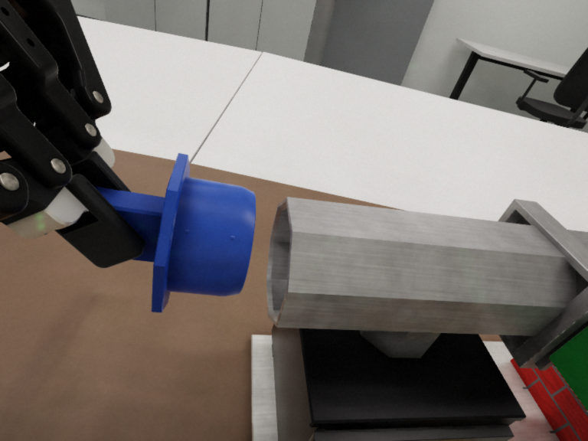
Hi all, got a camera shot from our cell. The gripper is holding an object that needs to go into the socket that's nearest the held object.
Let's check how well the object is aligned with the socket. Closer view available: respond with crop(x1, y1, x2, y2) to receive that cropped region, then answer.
crop(20, 130, 320, 430)
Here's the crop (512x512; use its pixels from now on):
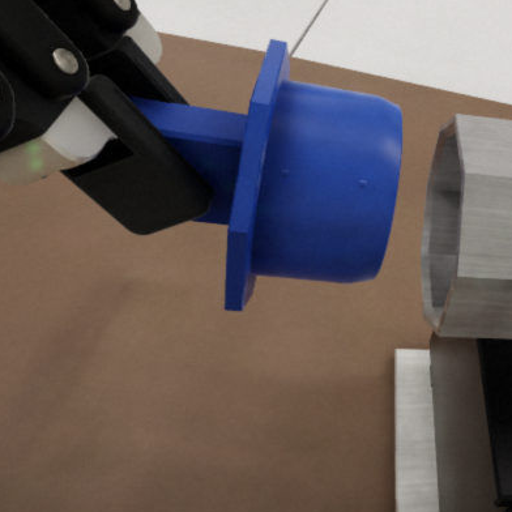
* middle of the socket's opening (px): (438, 221)
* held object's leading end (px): (384, 191)
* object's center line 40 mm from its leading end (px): (222, 169)
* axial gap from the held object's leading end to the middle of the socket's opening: 17 mm
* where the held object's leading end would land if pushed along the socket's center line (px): (446, 196)
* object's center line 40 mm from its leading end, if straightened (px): (222, 177)

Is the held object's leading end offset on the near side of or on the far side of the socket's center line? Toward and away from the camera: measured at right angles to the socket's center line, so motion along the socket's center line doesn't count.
near side

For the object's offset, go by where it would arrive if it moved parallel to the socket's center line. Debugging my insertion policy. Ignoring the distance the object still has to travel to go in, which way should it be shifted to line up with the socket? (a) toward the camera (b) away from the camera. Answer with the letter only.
b

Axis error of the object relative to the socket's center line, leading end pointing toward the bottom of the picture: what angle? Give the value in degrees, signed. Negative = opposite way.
3

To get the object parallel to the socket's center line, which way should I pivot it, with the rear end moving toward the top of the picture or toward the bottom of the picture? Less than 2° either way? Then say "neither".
down

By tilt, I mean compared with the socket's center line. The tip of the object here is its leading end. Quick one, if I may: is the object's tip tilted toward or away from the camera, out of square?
Away

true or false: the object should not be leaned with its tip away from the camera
true

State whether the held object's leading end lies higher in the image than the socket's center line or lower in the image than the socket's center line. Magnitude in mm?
higher, 7 mm

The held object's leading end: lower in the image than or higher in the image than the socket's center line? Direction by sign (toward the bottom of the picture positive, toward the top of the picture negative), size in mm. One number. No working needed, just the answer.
-7
